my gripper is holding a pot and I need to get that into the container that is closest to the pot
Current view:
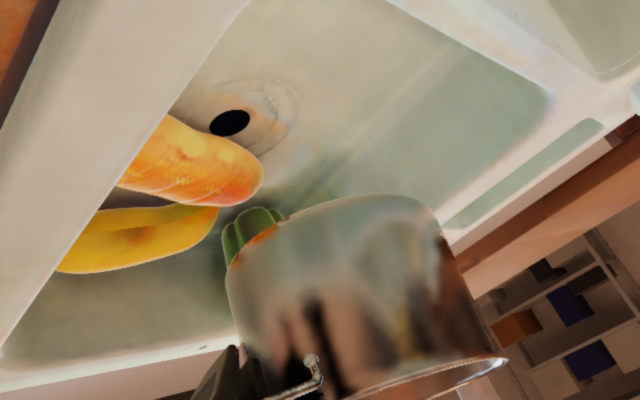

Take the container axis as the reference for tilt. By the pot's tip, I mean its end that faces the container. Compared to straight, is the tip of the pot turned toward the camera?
No

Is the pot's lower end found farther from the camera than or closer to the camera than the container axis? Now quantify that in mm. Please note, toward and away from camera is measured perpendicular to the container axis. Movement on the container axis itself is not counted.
14 mm farther

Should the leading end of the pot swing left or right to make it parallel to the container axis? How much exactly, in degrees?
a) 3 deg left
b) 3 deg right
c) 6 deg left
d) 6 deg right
c

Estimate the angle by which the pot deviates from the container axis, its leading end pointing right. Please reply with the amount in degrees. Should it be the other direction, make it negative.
6

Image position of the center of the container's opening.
(286, 236)

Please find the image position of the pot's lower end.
(329, 246)

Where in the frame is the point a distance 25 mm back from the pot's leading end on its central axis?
(348, 302)

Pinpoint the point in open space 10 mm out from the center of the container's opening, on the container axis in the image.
(296, 258)

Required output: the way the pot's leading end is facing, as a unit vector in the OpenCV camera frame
[-0.30, -0.84, 0.46]

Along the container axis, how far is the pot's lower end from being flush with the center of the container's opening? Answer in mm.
6 mm

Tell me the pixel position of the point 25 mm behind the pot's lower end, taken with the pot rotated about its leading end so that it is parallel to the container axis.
(354, 300)

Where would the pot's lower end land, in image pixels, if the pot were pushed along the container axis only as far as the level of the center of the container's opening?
(322, 233)

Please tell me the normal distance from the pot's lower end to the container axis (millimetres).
20
